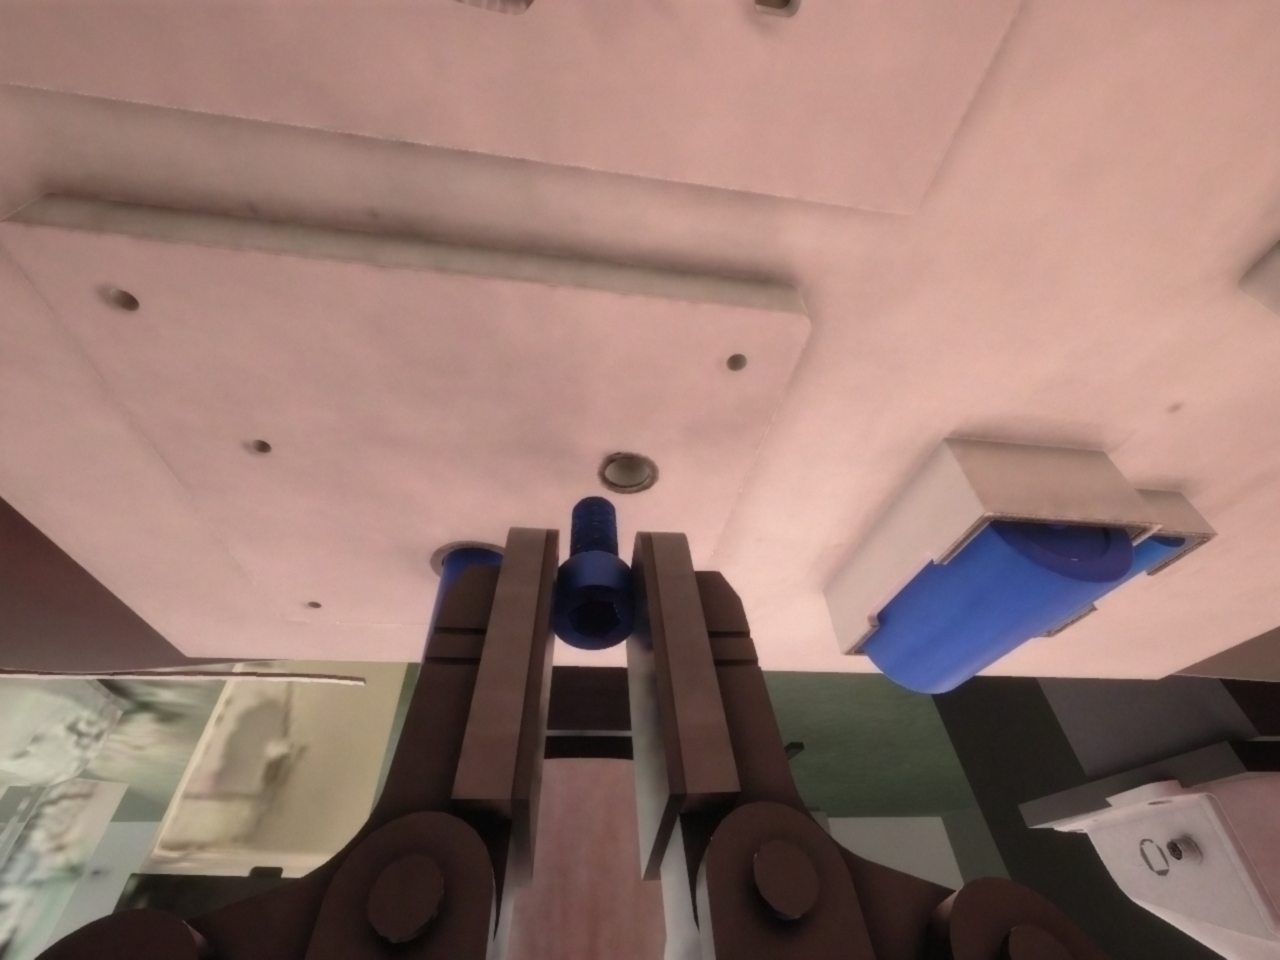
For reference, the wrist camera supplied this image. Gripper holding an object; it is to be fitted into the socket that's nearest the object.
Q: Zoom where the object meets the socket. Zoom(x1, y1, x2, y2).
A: zoom(430, 450, 730, 750)
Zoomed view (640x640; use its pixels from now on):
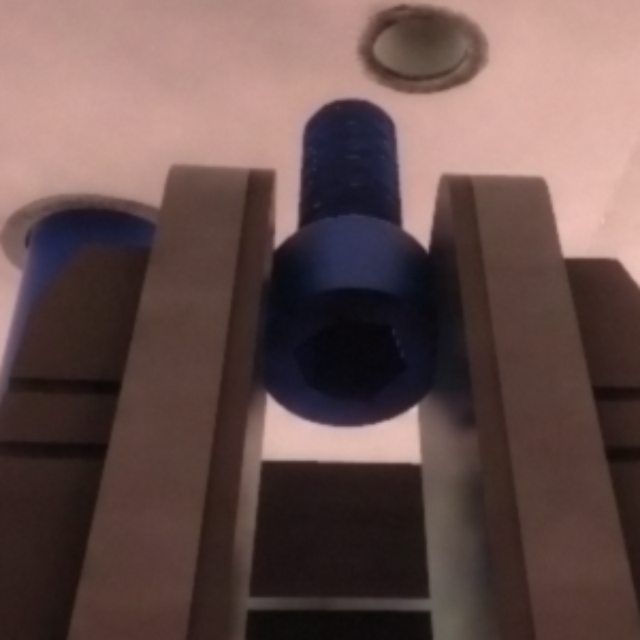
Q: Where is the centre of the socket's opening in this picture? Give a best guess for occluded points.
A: (420, 51)
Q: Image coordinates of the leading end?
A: (349, 135)
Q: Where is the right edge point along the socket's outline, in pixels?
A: (467, 51)
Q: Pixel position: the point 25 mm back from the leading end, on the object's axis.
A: (350, 330)
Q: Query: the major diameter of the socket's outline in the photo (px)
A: 94 px
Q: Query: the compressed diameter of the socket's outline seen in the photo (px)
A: 62 px
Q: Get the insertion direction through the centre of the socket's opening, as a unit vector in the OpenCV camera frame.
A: [-0.04, -0.76, 0.65]
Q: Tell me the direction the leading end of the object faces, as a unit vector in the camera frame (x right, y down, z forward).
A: [-0.08, -0.48, 0.87]
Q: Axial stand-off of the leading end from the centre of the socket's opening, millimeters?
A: 10.1 mm
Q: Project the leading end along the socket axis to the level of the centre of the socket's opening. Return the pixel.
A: (351, 49)
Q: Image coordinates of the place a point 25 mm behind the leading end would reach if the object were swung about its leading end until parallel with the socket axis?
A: (343, 405)
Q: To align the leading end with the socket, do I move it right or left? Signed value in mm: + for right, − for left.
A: +6.4
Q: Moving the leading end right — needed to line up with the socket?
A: yes
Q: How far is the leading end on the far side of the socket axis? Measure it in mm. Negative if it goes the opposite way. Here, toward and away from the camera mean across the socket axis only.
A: -0.3
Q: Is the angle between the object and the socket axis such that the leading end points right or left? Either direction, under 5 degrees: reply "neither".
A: neither
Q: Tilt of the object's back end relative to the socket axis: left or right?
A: right
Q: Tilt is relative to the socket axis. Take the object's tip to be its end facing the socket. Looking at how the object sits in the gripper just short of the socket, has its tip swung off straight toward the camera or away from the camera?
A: Its tip has swung 20° away from the camera.
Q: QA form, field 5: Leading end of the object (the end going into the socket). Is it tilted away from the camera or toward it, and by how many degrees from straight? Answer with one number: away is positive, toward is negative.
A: 20°
